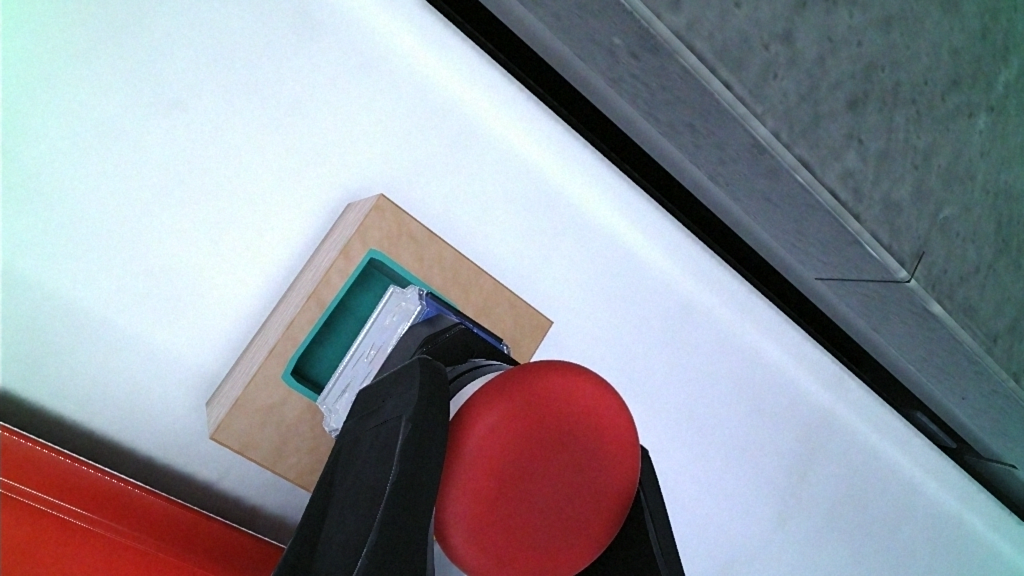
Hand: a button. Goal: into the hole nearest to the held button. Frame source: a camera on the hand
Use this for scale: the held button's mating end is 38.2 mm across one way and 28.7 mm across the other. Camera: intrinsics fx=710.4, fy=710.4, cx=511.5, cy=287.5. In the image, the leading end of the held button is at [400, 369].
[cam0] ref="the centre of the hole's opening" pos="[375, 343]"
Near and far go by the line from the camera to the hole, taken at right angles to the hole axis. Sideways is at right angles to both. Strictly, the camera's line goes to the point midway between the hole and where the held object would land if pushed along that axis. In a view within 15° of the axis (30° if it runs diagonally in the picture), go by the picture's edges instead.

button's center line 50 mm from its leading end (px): [486, 436]
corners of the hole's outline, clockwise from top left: [370, 253], [456, 314], [379, 432], [285, 376]
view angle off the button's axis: 24°
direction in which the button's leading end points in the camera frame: [-0.46, -0.15, 0.88]
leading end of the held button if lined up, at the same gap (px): [407, 359]
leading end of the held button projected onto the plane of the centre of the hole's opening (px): [369, 352]
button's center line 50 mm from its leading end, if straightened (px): [474, 410]
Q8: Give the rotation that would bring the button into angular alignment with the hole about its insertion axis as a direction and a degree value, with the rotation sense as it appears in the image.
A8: clockwise 3 deg
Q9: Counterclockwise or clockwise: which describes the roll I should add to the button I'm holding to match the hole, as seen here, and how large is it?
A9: Clockwise, 3°.
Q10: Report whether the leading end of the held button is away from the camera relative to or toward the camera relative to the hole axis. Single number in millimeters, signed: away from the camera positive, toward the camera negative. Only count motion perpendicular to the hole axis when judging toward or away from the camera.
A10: -0.4
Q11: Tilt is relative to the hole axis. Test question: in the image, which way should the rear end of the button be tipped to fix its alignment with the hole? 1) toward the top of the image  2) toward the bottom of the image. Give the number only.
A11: 1
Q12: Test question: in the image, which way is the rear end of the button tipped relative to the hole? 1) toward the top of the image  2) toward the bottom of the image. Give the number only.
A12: 2
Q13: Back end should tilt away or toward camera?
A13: toward
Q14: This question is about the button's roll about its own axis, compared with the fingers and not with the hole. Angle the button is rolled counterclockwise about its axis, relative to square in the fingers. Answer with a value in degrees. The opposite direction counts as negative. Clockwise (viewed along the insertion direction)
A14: -6
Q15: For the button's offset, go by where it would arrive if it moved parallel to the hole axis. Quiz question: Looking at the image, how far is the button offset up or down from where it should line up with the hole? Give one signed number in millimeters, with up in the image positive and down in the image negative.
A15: -3.0 mm
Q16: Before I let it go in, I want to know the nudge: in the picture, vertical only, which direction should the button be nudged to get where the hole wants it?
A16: Up
